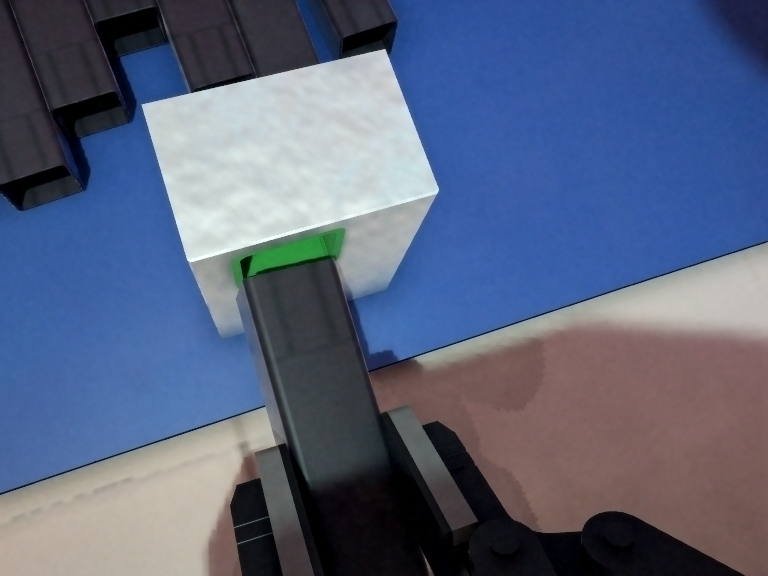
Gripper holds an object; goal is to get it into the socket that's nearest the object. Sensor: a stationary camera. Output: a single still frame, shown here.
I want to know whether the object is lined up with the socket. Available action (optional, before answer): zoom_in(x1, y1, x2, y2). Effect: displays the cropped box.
zoom_in(80, 126, 530, 576)
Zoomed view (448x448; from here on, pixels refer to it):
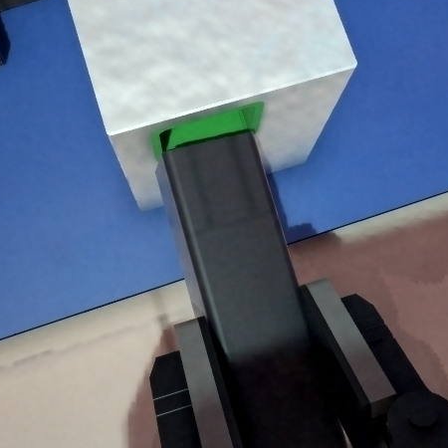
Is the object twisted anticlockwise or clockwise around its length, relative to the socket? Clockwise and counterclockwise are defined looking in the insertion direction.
Clockwise
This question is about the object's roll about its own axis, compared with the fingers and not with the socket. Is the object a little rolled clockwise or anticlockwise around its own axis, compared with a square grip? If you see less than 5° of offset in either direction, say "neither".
Clockwise
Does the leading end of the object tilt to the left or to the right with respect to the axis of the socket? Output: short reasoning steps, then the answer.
Leading end at (202, 151)
50 mm back along its center line: (263, 363)
If it were straight, that would be at (270, 362)
The difference has a component of 6.9 px to the left
At about 4.57 px/mm, that's 6.9 / 4.57 = 1.5 mm
Its back end leans asin(1.5 / 50) = 2° that way, so its leading end points to the right
Answer: Right
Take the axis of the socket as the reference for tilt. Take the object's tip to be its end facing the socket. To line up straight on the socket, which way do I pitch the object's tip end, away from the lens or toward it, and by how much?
Away from the lens, 3°
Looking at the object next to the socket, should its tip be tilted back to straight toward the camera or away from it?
Its tip should be tilted back away from the camera.
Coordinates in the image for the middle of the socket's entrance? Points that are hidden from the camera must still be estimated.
(207, 133)
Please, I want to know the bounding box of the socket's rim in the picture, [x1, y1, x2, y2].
[158, 104, 256, 159]
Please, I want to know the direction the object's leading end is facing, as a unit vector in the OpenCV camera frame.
[-0.29, -0.94, 0.15]
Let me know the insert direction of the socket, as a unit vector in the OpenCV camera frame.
[-0.33, -0.92, 0.21]
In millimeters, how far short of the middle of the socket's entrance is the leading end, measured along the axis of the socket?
3.9 mm
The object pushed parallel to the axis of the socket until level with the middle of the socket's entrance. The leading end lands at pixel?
(197, 136)
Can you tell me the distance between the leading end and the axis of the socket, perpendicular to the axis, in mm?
2.5 mm
